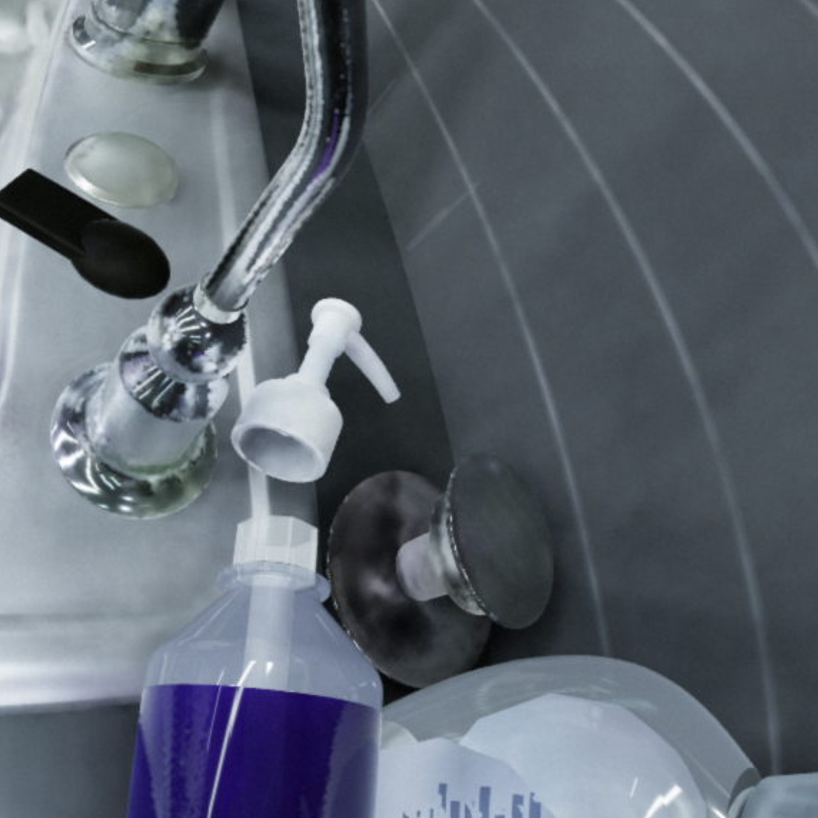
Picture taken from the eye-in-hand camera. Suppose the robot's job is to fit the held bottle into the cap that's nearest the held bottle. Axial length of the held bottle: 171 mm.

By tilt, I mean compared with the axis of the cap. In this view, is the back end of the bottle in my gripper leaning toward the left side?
No
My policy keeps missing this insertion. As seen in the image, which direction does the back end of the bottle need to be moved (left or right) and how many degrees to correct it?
Left, 15.3 degrees
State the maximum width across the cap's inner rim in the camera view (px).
84 px
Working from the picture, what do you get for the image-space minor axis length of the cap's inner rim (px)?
42 px
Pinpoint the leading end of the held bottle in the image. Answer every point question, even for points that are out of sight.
(278, 533)
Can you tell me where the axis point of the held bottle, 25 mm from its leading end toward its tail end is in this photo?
(267, 643)
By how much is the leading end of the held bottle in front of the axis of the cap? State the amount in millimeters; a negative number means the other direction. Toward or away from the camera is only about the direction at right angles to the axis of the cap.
2.8
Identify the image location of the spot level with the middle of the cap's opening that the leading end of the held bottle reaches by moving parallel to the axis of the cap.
(308, 461)
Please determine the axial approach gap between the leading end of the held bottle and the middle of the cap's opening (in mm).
19.9 mm
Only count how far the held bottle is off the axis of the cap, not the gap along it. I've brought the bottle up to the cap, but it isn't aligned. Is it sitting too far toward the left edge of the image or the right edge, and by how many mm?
The right edge, 7.4 mm
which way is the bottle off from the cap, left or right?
right
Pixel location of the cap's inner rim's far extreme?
(269, 473)
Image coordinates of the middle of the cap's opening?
(277, 454)
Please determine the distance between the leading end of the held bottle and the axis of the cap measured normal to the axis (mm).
8.0 mm
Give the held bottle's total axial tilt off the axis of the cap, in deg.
15.5°
